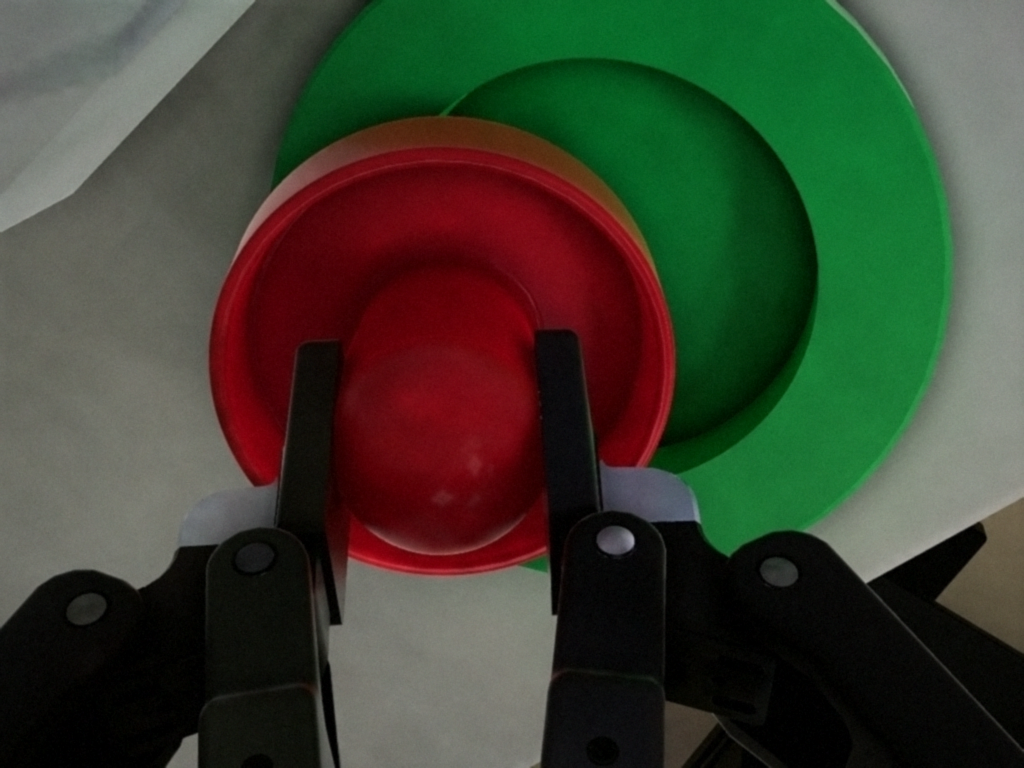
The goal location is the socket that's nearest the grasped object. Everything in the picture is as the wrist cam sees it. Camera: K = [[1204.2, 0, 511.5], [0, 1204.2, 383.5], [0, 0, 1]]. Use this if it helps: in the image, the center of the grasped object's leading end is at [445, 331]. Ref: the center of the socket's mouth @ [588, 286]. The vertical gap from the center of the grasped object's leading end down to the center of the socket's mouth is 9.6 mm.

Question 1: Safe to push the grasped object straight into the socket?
No. Tilt the grasped object's tail end 15° left, pivoting on its leading end. Shift the grasped object 23.2 mm right and 6.8 mm up in the image. Then push it straight in.
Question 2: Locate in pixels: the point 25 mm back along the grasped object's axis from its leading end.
[443, 391]
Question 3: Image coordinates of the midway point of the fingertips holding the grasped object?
[441, 380]
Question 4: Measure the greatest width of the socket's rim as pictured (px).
447
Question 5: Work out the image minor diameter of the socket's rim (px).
419
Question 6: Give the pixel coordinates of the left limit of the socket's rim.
[376, 271]
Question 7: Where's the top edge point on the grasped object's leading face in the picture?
[440, 114]
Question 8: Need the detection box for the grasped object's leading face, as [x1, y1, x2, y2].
[227, 115, 661, 519]
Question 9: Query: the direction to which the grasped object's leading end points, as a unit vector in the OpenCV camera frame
[-0.03, -0.41, 0.91]
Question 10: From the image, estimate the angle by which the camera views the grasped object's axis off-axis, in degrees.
21
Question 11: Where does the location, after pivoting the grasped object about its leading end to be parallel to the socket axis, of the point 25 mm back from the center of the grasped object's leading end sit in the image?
[401, 388]
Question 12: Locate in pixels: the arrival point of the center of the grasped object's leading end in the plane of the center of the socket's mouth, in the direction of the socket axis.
[460, 313]
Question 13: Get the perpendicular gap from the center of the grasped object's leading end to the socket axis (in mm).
24.1
